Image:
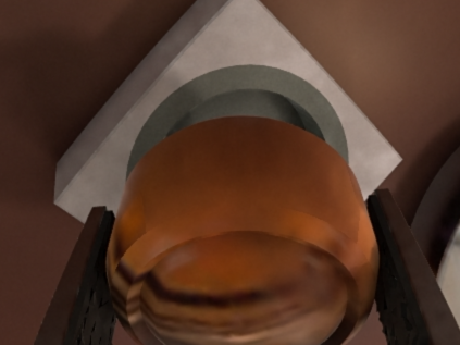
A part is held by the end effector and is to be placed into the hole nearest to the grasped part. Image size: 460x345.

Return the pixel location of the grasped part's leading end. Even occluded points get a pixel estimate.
(241, 211)
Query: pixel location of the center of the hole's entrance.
(243, 182)
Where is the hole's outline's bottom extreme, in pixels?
(243, 263)
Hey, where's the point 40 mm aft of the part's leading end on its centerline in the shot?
(243, 322)
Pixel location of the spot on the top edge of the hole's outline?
(243, 88)
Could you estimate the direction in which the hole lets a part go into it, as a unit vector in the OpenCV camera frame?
[-0.30, -0.42, 0.86]
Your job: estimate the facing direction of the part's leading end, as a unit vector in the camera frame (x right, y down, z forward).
[-0.02, -0.64, 0.77]
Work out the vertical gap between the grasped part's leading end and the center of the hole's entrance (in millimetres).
38.1 mm
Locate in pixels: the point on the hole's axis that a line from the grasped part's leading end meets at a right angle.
(282, 229)
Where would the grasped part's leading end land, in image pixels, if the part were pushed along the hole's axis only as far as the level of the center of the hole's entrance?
(209, 165)
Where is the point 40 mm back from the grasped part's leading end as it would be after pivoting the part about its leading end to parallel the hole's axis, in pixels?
(295, 286)
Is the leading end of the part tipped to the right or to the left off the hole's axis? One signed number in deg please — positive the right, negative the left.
16
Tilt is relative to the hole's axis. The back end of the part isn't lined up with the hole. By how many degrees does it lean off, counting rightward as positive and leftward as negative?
-16°
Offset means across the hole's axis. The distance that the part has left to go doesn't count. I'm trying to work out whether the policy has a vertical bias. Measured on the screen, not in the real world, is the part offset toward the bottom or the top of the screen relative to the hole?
Top
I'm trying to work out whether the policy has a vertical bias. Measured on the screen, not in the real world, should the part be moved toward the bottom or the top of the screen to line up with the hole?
Bottom
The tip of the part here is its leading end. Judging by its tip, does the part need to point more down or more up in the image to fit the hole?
down
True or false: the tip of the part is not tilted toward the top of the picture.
False
